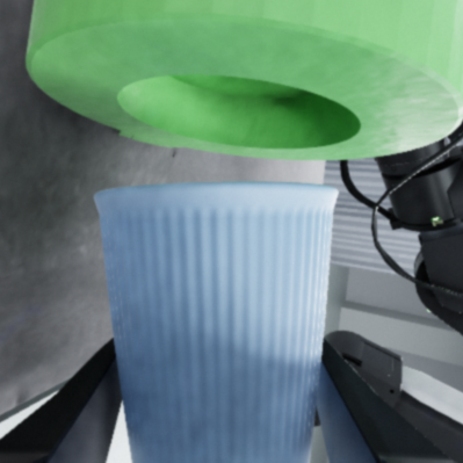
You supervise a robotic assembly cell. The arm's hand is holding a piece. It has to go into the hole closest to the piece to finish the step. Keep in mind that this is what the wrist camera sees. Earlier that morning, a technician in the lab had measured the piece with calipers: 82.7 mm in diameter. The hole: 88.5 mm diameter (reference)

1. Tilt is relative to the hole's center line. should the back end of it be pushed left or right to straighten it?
left

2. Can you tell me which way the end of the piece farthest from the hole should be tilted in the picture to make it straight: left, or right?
Left

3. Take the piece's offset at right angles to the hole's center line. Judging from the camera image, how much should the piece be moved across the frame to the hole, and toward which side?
4.1 mm toward the right

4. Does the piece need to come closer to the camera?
No.
